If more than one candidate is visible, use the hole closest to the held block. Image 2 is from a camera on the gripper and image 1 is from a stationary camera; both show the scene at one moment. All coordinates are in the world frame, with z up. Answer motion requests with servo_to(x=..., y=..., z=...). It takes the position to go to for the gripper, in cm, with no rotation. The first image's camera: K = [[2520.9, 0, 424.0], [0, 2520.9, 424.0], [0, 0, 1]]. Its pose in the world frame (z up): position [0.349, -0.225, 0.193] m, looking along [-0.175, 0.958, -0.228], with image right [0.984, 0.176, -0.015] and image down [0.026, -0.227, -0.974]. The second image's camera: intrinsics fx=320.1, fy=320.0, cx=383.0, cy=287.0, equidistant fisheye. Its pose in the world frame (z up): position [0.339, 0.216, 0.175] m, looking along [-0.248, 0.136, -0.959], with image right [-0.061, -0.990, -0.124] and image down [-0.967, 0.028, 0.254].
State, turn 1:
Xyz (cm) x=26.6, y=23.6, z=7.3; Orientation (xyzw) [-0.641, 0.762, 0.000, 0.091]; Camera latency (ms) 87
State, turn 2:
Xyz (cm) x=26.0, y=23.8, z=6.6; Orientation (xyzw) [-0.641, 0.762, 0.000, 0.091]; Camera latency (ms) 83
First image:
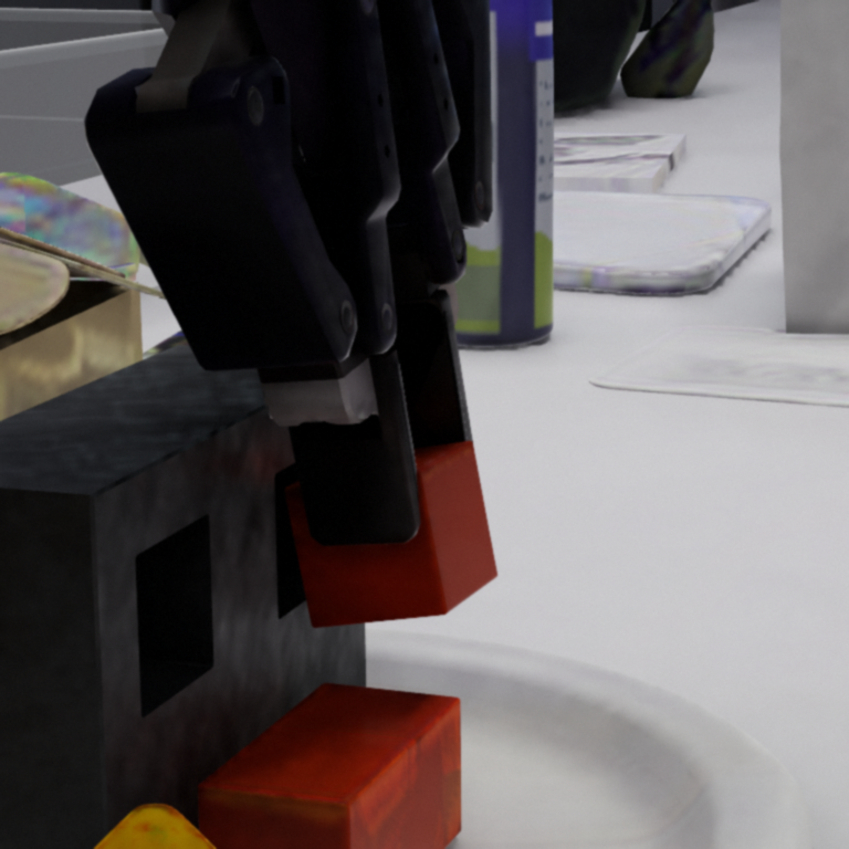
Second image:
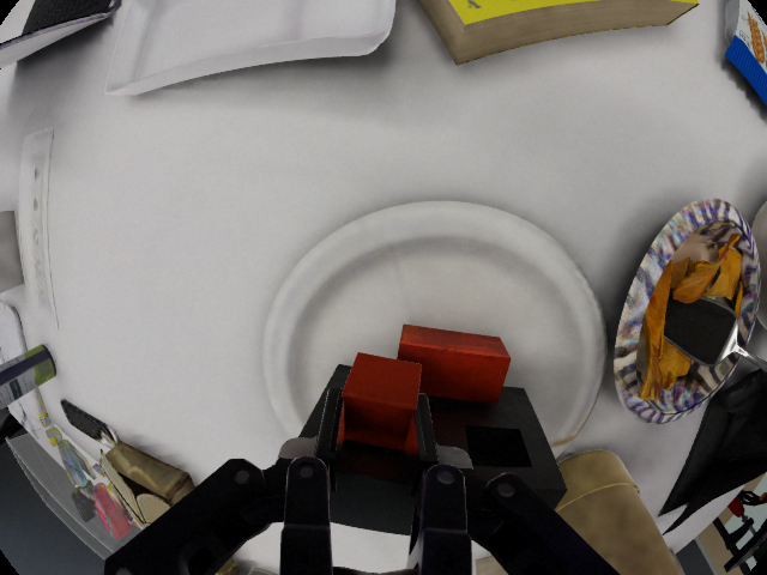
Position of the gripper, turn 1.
x=26.6, y=23.6, z=7.3

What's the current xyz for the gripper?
x=26.0, y=23.8, z=6.6

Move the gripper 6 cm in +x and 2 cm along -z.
servo_to(x=32.0, y=23.8, z=4.6)

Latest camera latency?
83 ms

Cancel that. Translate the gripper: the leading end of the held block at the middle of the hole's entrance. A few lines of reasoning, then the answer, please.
Now at x=26.0, y=23.8, z=6.6
Move by x=-0.5, y=0.3, z=0.2
x: 26.0 - 0.5 = 25.5
y: 23.8 + 0.3 = 24.1
z: 6.6 + 0.2 = 6.8
Answer: servo_to(x=25.5, y=24.1, z=6.8)
